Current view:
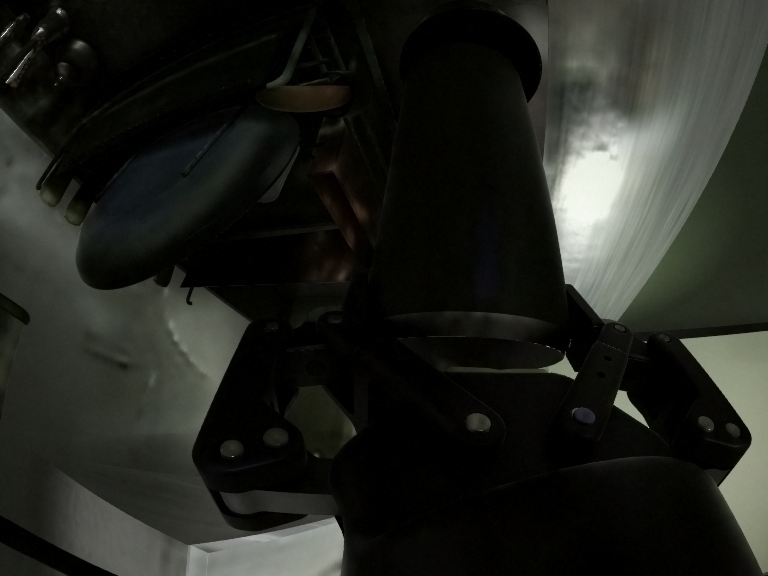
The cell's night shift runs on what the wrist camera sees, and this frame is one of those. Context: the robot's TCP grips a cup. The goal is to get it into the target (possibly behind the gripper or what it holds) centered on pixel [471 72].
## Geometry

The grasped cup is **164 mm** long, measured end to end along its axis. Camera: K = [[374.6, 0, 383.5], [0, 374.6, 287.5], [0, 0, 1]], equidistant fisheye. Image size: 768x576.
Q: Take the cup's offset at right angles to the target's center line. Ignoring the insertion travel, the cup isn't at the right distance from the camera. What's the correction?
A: Bring it closer to the camera.
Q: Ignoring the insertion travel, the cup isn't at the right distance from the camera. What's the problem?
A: It's too far from the camera.
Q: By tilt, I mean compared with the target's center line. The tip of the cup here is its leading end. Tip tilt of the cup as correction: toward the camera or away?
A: As correction, the tip should be tilted 5° away from the camera.
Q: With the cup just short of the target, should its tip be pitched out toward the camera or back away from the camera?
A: Back away from the camera
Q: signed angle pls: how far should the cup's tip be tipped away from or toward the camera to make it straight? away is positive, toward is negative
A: +5°
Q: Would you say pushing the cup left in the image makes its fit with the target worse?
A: Yes
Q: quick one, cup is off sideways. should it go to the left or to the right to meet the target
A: to the right
